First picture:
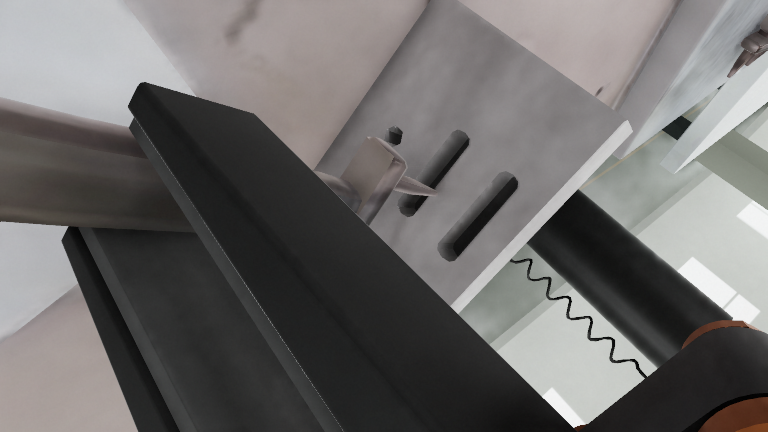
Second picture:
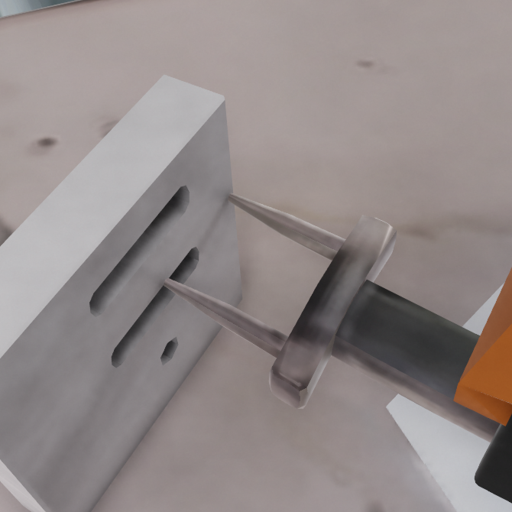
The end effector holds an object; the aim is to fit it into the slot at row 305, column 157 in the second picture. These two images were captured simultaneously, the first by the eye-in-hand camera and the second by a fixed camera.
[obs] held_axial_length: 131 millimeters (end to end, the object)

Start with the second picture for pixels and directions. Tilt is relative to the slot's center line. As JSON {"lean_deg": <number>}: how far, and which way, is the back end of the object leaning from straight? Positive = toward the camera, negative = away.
{"lean_deg": -4}
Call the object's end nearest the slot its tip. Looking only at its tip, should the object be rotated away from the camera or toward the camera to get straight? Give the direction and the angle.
Away from the camera, 4°
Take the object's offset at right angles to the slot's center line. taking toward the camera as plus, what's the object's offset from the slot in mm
-2.9 mm
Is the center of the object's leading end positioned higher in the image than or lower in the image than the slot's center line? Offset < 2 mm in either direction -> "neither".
Higher
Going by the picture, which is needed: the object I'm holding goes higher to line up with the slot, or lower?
lower
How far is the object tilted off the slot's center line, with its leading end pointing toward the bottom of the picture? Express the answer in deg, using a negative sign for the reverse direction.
-2
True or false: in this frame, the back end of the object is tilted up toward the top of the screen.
False
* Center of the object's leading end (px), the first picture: (410,224)
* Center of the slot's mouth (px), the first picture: (432,174)
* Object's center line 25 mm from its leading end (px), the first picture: (357,216)
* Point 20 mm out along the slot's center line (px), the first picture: (396,165)
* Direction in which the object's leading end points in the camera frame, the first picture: [0.59, 0.10, 0.80]
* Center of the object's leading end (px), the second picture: (198,237)
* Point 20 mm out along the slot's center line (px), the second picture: (243,349)
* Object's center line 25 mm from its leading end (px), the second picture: (308,293)
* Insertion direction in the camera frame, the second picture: [-0.82, -0.40, 0.40]
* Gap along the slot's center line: 0.03 cm
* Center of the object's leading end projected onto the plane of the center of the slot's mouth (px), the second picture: (197,236)
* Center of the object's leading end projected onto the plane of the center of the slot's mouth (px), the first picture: (411,224)
